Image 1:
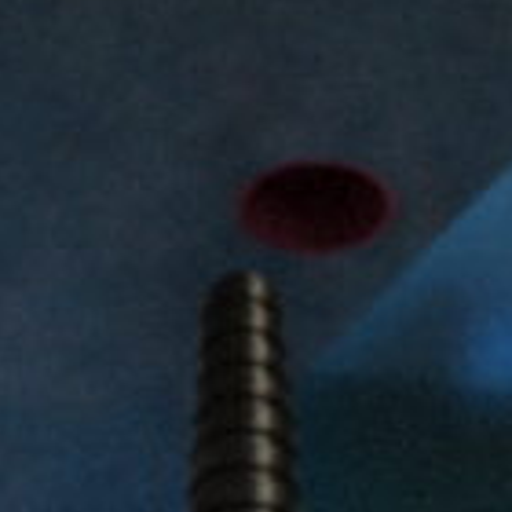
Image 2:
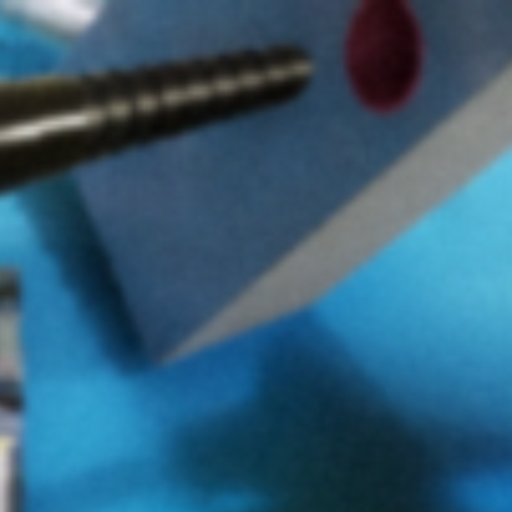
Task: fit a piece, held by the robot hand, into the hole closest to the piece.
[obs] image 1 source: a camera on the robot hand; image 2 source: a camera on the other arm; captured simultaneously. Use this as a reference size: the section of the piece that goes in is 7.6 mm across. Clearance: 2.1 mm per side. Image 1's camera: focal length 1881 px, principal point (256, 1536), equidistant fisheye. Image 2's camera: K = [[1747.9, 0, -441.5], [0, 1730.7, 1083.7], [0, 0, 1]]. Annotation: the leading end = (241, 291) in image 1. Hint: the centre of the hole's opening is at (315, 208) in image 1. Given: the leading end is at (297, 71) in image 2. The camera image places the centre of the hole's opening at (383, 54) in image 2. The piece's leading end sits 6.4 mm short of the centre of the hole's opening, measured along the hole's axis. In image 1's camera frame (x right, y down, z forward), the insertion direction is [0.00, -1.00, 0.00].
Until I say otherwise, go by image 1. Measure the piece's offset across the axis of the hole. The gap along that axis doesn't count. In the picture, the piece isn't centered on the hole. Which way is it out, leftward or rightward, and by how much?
Leftward, 6.1 mm
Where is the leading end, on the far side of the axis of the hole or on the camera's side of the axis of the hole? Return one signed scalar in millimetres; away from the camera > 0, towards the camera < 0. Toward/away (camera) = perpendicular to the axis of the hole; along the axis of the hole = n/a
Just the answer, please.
+3.7
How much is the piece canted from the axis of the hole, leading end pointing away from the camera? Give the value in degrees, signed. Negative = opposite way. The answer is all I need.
+9
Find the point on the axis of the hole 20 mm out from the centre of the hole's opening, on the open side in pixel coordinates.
(319, 393)
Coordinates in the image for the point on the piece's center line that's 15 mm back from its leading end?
(243, 415)
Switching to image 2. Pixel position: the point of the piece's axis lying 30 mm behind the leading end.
(97, 116)
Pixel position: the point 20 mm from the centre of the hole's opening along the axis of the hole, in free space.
(240, 108)
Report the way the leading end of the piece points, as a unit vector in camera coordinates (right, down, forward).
[0.90, -0.34, 0.28]
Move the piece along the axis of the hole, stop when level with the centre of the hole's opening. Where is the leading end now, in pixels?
(341, 54)
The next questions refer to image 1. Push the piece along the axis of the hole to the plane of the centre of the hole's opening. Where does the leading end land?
(241, 235)
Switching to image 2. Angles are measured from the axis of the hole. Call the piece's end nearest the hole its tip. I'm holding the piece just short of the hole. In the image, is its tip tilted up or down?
Down
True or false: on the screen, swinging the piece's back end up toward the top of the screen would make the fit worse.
True
